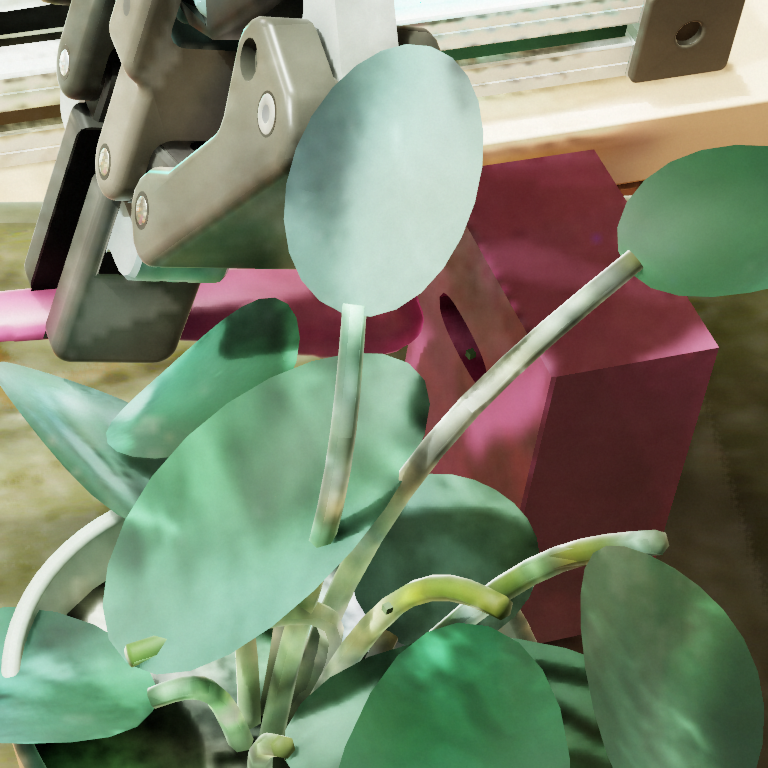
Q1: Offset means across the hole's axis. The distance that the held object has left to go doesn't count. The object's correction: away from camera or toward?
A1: Away from the camera.
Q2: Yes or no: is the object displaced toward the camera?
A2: Yes
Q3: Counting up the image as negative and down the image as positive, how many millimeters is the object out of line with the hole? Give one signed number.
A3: -7.1 mm
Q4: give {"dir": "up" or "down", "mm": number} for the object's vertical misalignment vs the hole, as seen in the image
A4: {"dir": "up", "mm": 7.1}
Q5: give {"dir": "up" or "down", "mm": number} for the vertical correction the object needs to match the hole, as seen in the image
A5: {"dir": "down", "mm": 7.1}
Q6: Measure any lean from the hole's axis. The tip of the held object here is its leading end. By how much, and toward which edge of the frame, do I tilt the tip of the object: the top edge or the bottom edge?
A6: 7° toward the top edge
